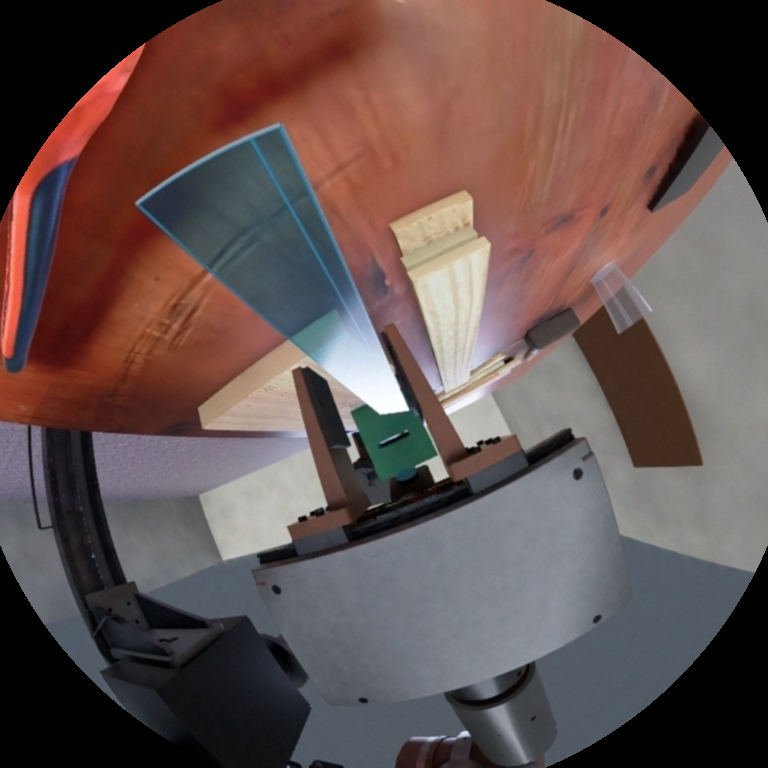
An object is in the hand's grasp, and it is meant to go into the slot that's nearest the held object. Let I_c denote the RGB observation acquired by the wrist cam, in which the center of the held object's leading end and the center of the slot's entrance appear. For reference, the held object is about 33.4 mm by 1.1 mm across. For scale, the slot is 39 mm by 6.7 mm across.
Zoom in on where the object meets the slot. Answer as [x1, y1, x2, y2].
[350, 360, 460, 470]
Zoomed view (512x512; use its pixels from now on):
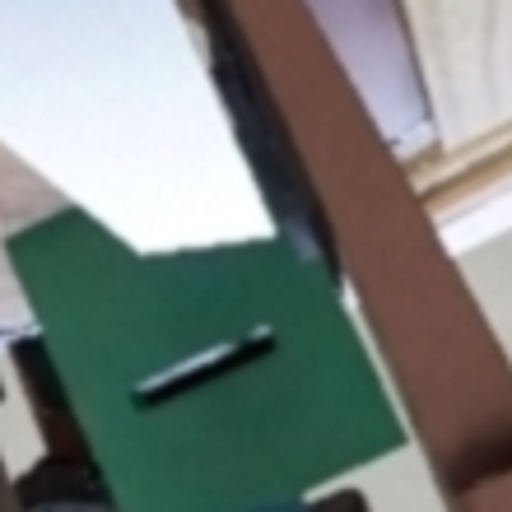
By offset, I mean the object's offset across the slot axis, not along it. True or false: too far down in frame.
False
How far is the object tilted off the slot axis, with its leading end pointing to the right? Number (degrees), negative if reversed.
-0.6
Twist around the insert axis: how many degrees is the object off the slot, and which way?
17.6°, clockwise
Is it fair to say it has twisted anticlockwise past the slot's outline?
No
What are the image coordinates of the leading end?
(207, 241)
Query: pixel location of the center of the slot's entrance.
(202, 370)
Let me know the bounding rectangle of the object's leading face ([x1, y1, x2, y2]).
[142, 231, 273, 251]
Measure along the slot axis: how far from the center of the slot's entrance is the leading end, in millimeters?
Can't tell exactly when looking along the axis: probably 0 to 12 mm. A side view would help.
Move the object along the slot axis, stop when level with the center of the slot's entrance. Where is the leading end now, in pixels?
(208, 242)
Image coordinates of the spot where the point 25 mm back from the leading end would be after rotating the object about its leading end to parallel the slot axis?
(194, 227)
